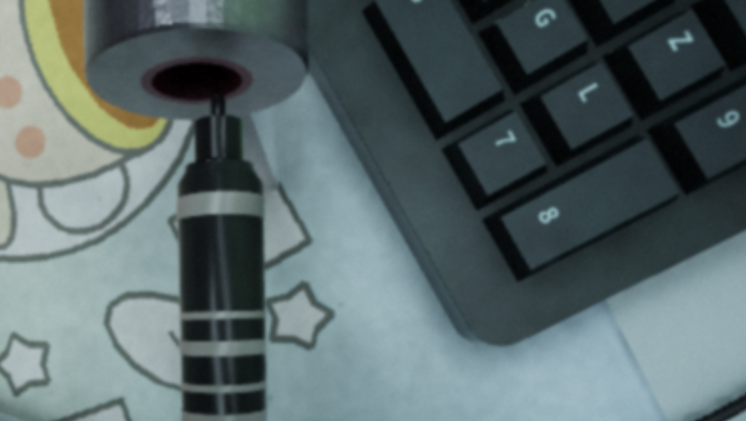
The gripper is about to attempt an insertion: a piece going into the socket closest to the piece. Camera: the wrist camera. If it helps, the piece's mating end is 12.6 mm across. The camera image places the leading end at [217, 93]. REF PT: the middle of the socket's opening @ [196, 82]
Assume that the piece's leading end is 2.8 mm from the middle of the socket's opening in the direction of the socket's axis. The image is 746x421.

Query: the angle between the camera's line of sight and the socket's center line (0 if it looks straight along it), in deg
67.9

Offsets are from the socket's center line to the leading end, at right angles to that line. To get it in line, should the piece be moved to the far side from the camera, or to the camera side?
To the far side from the camera, 3 mm.

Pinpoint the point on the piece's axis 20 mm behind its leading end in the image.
[220, 234]

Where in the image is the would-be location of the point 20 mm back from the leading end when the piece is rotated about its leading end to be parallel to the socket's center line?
[220, 233]

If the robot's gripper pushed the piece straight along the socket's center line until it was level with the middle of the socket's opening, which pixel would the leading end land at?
[217, 73]

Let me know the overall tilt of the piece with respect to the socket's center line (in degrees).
1.4

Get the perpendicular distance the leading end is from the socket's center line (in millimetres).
4
